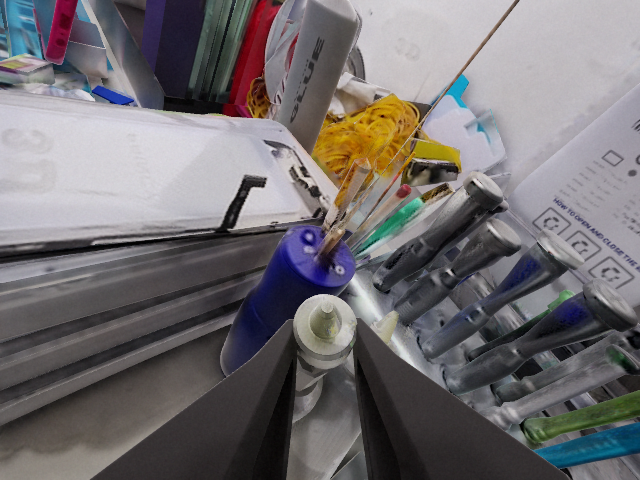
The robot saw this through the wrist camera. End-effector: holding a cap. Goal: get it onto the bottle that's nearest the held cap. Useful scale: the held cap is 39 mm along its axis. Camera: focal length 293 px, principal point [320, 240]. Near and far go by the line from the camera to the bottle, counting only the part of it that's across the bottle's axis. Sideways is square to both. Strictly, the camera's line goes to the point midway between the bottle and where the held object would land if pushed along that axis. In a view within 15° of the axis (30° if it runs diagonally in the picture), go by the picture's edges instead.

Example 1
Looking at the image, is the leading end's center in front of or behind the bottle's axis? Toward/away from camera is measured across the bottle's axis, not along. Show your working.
Leading end at [323, 339], bottle at [312, 356]
Gap along the axis ≈ 16.0 mm
Pushed straight on, it lands at [308, 354]
Its miss has a component of 2.4 px toward the viewer
Scale that way ≈ 2.03 px/mm
Offset = 2.4 / 2.03 = 1.2 mm
Answer: in front
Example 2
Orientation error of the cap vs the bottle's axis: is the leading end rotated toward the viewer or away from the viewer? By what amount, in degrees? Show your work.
Leading end at [323, 339]
30 mm back along its center line: [324, 315]
If it were straight, that would be at [361, 301]
The difference has a component of 29.3 px toward the viewer
At about 2.32 px/mm, that's 29.3 / 2.32 = 12.6 mm
Its tail end leans asin(12.6 / 30) = 25° that way, so its leading end points away from the viewer
Answer: away, 25°
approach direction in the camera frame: [-0.41, 0.64, 0.65]
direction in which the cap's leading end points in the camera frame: [0.00, 0.54, 0.84]
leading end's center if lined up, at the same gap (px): [328, 341]
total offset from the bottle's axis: 2.1 mm
